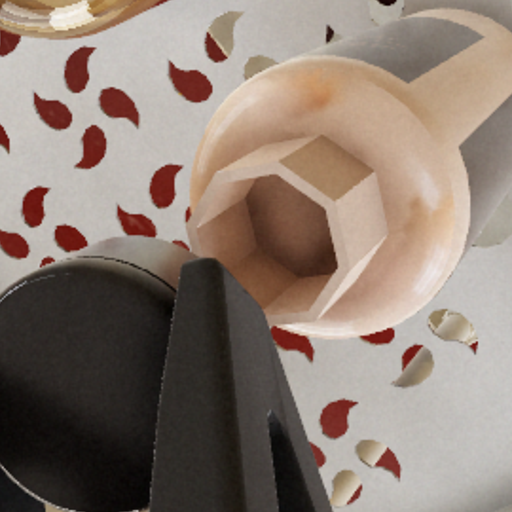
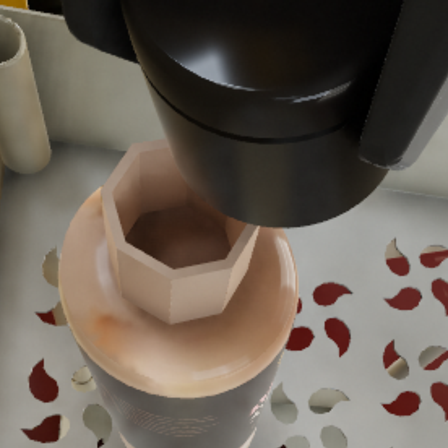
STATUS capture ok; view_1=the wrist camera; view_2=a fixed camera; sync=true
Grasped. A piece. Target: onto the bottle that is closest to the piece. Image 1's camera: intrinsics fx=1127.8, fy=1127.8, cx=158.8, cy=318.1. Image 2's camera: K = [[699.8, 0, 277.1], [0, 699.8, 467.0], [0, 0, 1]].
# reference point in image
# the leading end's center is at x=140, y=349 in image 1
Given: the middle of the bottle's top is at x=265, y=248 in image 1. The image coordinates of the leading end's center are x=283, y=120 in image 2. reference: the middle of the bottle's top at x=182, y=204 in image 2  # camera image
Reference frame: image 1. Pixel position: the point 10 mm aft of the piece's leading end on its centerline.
x=108, y=375
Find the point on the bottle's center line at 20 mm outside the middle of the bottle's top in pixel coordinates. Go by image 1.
x=196, y=303
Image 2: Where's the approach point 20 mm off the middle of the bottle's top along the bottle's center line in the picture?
x=189, y=102
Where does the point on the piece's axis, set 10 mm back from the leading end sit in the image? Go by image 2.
x=282, y=51
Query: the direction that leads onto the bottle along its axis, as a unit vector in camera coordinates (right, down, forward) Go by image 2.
[-0.17, 0.19, 0.97]
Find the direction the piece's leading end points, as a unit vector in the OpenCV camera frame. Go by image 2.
[0.02, 0.19, 0.98]
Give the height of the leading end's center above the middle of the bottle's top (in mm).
18.9
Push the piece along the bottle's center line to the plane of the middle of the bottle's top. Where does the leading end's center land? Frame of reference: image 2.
x=259, y=211
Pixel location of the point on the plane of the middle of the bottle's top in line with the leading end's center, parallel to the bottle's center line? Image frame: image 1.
x=208, y=294
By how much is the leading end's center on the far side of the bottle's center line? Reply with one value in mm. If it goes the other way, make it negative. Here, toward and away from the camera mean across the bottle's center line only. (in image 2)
+1.4
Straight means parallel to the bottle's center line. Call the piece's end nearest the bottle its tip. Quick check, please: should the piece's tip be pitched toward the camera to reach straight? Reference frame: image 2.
Yes
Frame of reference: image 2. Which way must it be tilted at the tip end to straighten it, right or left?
left
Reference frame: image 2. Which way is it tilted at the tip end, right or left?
right
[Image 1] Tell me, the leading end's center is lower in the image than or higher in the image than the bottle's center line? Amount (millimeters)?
7.5 mm lower
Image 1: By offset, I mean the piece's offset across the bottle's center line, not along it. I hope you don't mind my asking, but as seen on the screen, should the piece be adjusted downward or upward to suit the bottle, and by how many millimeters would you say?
Upward, 7.5 mm
